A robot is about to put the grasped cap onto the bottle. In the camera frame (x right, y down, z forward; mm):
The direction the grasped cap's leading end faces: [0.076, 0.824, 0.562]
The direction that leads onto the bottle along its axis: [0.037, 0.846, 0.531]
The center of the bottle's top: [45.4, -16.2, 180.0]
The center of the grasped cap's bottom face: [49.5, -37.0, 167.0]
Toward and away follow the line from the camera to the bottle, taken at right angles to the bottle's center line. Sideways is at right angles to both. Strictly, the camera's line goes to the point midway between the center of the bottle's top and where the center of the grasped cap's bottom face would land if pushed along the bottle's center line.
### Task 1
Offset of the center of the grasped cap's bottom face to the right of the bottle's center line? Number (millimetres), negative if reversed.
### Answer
4.8
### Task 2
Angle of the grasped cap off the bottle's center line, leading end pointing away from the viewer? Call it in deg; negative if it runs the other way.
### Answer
3
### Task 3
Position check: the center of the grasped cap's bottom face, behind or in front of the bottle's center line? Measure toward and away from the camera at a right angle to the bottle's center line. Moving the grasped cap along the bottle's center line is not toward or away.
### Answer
Behind
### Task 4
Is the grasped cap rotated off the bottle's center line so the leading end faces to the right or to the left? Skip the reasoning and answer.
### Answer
Right
